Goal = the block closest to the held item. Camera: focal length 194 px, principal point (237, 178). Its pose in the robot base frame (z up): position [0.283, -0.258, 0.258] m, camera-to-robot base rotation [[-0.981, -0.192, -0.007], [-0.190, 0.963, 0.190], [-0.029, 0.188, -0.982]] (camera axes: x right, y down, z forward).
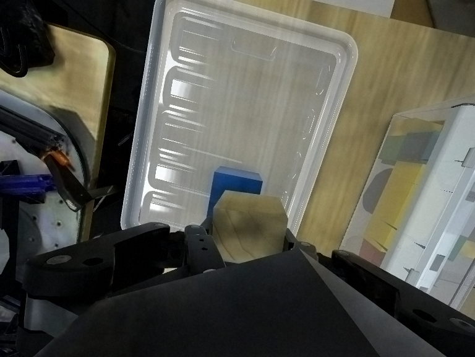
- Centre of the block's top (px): (233, 200)
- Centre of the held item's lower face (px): (248, 219)
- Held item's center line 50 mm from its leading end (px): (245, 247)
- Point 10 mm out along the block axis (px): (233, 202)
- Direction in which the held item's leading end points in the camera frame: [0.10, -0.18, 0.98]
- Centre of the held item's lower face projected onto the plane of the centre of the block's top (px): (248, 210)
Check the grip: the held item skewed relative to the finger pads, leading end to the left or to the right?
Right
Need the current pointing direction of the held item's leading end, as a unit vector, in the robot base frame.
[-0.07, 0.00, -1.00]
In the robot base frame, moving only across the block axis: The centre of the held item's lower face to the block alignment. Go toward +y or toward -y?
-y
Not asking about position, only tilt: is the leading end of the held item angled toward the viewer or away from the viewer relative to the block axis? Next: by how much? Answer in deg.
0°
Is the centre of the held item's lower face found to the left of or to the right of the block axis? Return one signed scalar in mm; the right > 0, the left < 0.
15
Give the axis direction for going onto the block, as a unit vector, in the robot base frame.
[0.00, 0.00, -1.00]
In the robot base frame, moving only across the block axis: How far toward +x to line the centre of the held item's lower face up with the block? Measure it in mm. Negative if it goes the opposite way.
17
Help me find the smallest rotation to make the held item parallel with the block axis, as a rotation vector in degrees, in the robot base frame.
[0, -4, 0]
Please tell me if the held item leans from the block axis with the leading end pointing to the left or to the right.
Right
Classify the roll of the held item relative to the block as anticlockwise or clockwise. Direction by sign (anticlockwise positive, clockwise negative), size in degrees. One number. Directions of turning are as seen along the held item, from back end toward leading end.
4
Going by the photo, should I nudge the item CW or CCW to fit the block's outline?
Nudge it 4° CW.
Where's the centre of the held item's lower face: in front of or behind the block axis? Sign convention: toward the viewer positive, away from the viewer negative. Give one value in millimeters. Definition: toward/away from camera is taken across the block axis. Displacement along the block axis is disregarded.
-11
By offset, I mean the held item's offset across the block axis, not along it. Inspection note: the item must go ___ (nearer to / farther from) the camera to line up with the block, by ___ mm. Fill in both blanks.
Nearer to, 11 mm
